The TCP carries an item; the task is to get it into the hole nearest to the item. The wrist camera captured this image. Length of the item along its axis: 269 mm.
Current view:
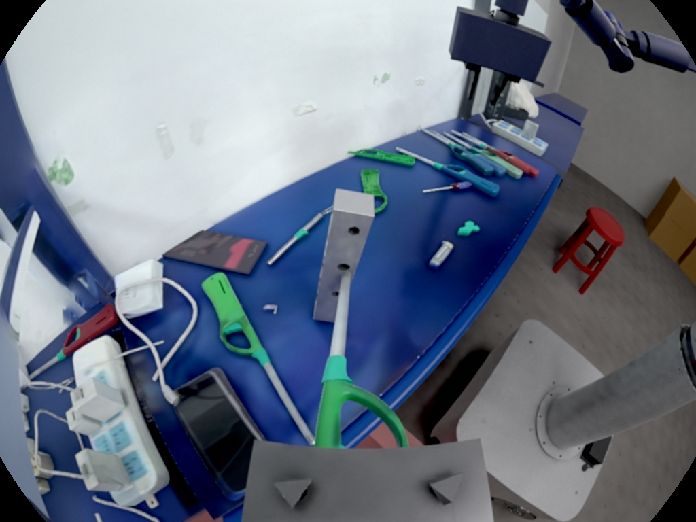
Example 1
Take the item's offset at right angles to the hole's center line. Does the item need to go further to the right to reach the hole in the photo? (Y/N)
N
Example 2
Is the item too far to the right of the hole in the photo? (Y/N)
Y
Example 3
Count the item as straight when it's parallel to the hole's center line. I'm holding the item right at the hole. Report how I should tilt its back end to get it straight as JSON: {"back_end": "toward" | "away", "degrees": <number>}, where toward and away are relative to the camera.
{"back_end": "away", "degrees": 24}
